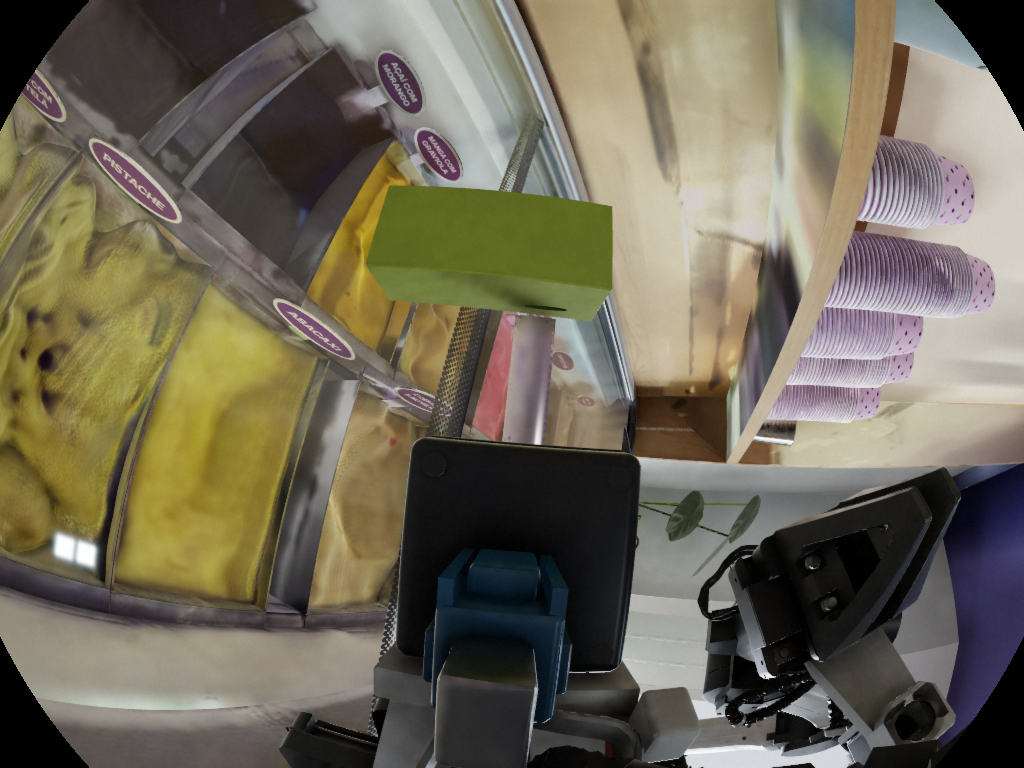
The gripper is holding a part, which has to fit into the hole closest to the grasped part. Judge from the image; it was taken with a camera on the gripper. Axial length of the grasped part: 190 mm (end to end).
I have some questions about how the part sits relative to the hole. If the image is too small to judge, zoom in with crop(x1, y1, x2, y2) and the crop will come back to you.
crop(450, 260, 640, 450)
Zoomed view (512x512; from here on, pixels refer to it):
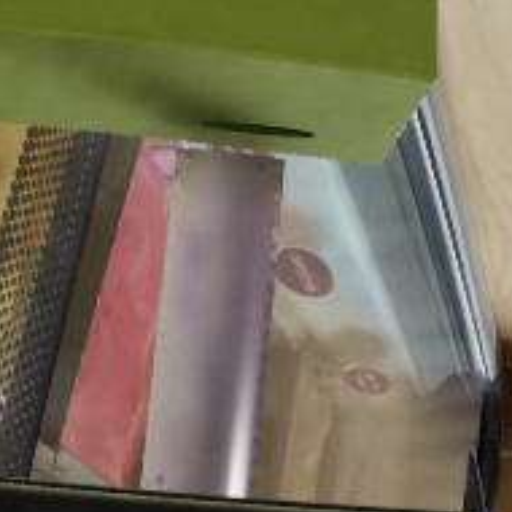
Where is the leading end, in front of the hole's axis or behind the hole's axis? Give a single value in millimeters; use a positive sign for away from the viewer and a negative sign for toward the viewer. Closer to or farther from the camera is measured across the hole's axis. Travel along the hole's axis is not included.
3.4
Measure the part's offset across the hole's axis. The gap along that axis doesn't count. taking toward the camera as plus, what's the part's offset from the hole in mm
-3.4 mm
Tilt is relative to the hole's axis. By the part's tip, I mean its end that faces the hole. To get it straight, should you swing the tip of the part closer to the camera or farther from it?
farther
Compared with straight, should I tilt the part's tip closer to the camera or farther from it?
Farther from the camera.
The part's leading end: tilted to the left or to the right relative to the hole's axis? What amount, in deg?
0 degrees
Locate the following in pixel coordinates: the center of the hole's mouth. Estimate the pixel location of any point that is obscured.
(259, 129)
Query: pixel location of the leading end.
(230, 154)
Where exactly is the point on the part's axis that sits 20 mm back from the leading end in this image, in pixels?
(218, 285)
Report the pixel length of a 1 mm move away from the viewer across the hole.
2.6
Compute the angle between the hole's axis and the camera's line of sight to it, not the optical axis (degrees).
67 degrees
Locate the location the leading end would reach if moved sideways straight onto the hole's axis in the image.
(257, 148)
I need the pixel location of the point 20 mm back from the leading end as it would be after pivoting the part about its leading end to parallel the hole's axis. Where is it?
(218, 283)
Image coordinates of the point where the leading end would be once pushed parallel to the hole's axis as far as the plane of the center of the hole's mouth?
(232, 135)
